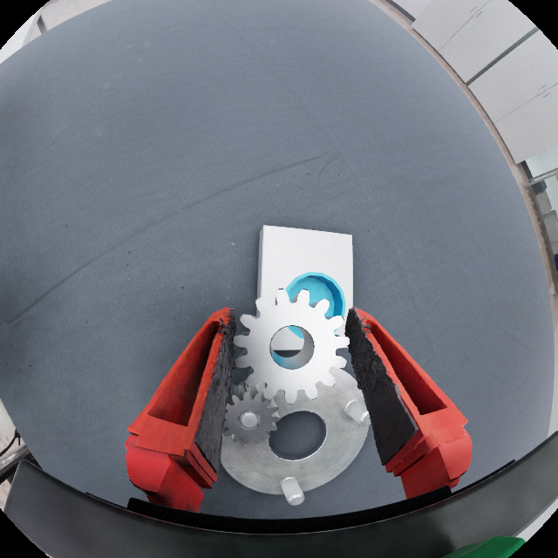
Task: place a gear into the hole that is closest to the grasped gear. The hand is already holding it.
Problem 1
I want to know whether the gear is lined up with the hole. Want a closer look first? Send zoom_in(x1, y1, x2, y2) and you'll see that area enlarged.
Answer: zoom_in(170, 210, 430, 470)
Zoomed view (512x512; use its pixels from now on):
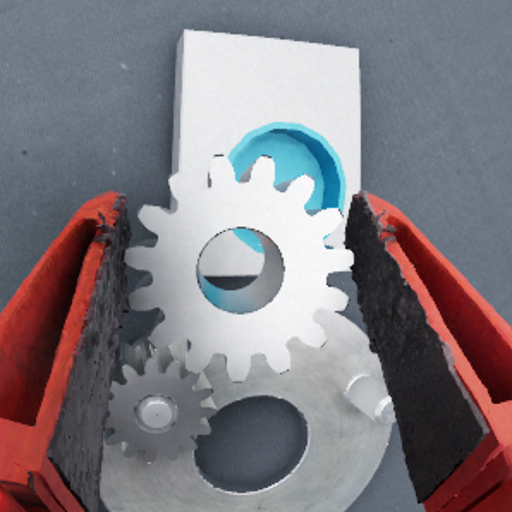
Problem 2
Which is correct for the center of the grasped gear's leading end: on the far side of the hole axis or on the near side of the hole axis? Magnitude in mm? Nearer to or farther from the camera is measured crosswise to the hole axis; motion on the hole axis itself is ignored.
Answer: Near side, 32.8 mm
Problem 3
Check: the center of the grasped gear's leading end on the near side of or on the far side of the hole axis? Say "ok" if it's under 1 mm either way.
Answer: Near side
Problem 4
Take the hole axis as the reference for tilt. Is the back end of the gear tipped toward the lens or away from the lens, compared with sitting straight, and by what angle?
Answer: Toward the lens, 11°
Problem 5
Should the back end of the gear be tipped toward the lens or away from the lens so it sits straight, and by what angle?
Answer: Away from the lens, 11°
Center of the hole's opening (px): [286, 189]
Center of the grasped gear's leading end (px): [230, 257]
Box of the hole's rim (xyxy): [227, 128, 340, 250]
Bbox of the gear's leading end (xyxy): [138, 166, 320, 347]
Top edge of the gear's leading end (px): [249, 167]
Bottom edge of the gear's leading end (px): [212, 345]
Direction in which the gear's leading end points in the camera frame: [-0.04, 0.15, 0.99]
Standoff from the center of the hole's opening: 61.3 mm
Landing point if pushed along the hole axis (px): [187, 232]
